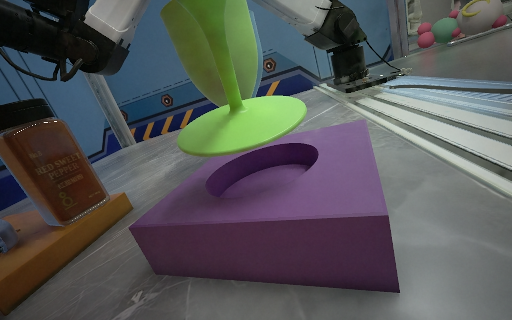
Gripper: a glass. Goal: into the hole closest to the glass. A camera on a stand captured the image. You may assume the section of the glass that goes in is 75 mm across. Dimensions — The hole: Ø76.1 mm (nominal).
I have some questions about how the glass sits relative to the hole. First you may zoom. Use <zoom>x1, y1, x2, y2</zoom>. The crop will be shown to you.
<zoom>80, 0, 380, 300</zoom>
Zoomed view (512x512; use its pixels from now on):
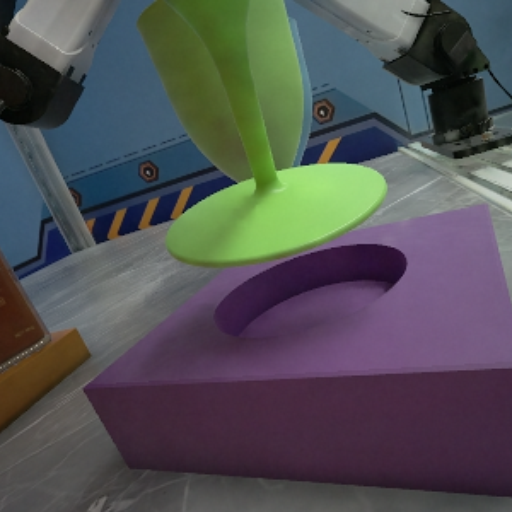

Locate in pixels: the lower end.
(274, 209)

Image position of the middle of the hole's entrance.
(307, 282)

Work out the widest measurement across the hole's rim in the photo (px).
202 px

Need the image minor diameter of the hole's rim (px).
72 px

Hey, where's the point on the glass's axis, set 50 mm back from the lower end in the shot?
(227, 44)

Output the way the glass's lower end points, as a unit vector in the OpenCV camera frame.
[0.23, 0.84, 0.49]

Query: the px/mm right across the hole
2.6

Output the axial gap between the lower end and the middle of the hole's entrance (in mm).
32.4 mm

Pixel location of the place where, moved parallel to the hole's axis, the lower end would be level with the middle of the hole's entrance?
(303, 293)

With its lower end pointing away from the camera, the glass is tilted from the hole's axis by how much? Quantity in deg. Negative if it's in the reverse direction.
+11

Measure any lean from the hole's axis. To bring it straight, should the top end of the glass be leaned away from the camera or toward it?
Lean it 11 degrees away from the camera.

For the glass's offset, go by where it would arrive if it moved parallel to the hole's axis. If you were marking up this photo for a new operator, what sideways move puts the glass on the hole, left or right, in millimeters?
Right, 2.6 mm

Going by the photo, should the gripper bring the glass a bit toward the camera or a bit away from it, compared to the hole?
A bit away from the camera, 9.3 mm.

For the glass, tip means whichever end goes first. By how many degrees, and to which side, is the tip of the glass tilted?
3° to the left
